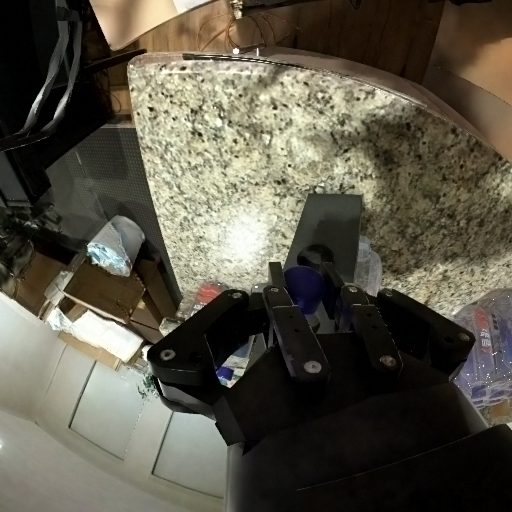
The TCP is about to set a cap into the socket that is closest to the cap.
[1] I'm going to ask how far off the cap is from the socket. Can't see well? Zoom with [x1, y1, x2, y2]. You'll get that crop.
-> [250, 270, 350, 370]
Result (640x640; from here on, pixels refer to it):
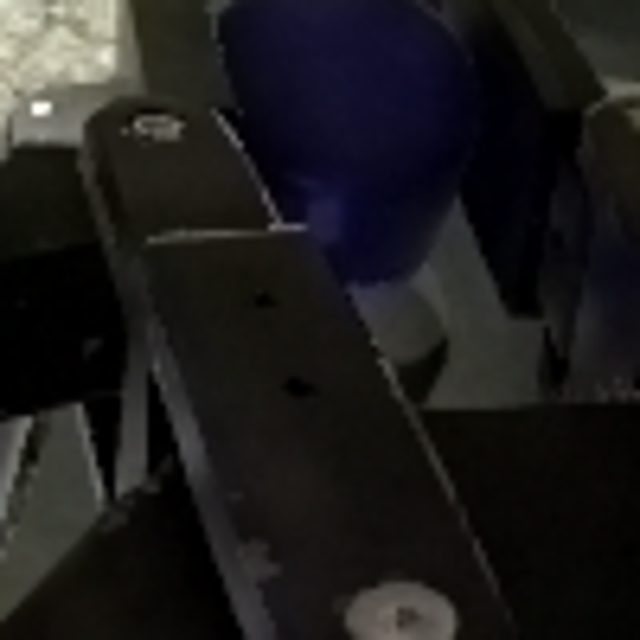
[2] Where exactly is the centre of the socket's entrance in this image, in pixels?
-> (306, 335)
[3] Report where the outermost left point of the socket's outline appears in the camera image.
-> (167, 373)
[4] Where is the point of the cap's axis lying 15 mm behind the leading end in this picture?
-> (333, 101)
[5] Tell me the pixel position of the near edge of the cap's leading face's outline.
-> (343, 308)
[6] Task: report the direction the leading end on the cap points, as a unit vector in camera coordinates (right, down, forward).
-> [-0.04, 0.73, 0.68]
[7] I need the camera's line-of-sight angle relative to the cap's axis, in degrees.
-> 39
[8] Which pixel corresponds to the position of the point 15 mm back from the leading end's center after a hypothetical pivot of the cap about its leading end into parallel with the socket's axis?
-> (287, 113)
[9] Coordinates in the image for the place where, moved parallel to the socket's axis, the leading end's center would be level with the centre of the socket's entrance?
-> (342, 326)
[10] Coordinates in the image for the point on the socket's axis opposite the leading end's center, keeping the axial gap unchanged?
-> (266, 204)
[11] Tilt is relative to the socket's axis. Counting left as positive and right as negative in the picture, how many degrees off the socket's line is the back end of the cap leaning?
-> -18°
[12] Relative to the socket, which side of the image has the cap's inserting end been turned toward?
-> Left
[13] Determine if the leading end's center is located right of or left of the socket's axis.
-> Right
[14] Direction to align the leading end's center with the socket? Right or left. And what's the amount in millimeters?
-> 4.6 mm left
